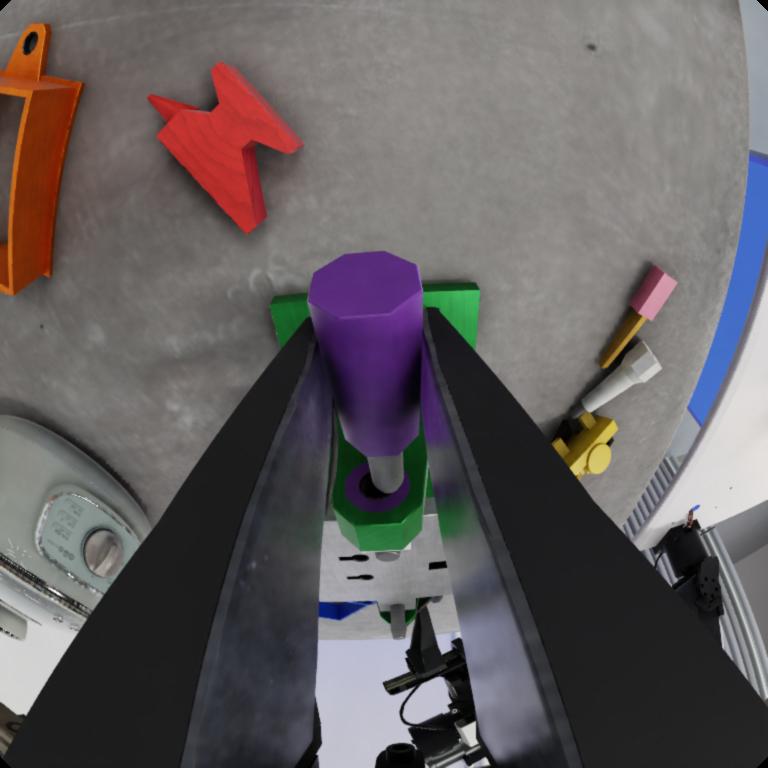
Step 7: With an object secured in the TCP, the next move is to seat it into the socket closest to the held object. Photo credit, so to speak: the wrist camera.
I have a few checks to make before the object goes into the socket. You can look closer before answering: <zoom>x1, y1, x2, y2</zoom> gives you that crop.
<zoom>320, 390, 480, 550</zoom>
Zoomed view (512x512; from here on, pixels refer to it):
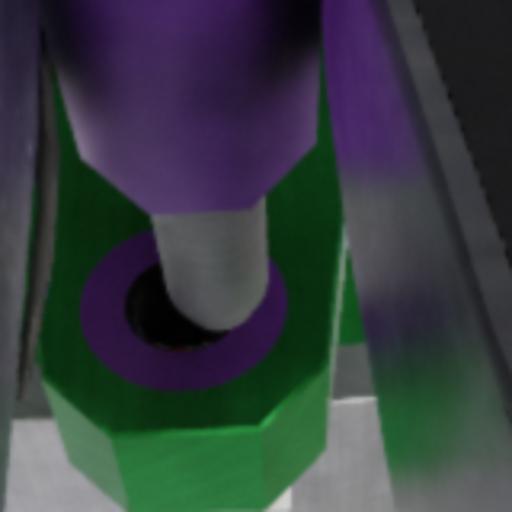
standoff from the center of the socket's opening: 4.7 mm
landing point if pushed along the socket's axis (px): (223, 330)
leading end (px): (219, 298)

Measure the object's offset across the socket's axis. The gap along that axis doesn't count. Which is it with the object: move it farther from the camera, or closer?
Move it farther from the camera, 3.3 mm.

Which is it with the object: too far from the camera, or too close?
Too close to the camera, 3.3 mm.
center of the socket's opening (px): (183, 304)

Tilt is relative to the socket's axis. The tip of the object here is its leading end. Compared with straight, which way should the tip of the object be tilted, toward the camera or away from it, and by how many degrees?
Toward the camera, 14°

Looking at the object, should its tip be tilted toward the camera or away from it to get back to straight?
toward
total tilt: 14°
